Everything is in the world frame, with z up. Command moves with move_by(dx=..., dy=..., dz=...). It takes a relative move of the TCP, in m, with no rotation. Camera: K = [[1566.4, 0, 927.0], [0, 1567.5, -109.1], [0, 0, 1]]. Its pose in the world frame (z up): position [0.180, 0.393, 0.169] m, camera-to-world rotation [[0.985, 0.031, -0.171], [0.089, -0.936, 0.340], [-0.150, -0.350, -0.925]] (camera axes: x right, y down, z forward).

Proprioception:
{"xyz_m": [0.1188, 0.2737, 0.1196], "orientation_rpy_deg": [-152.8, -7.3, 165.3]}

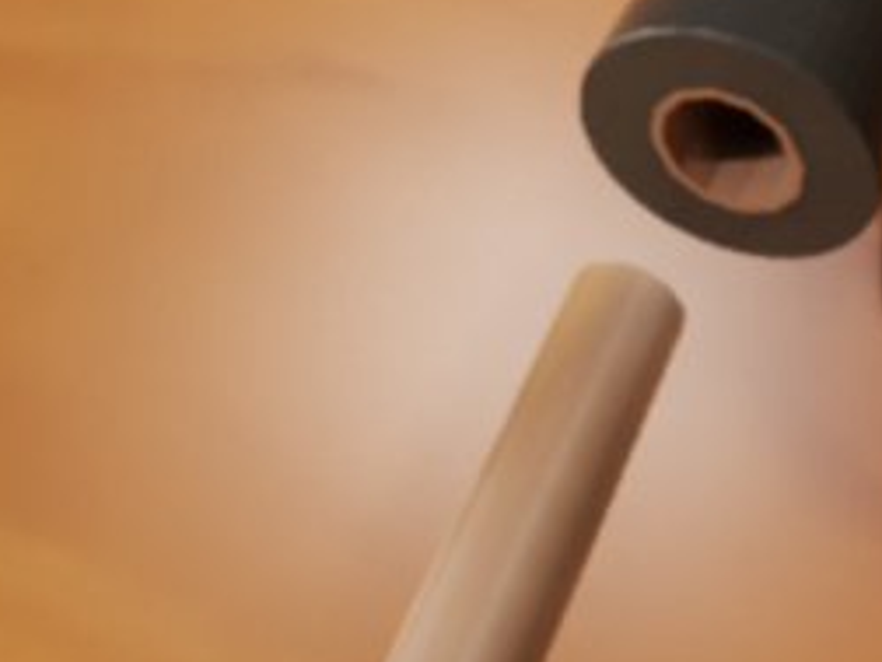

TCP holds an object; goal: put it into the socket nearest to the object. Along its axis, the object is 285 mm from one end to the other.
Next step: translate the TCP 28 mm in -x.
move_by(dx=-0.0280, dy=0.0000, dz=0.0000)
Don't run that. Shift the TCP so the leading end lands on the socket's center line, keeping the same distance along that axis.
move_by(dx=0.0006, dy=-0.0011, dz=-0.0017)
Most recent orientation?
[-152.8, -7.3, 165.3]
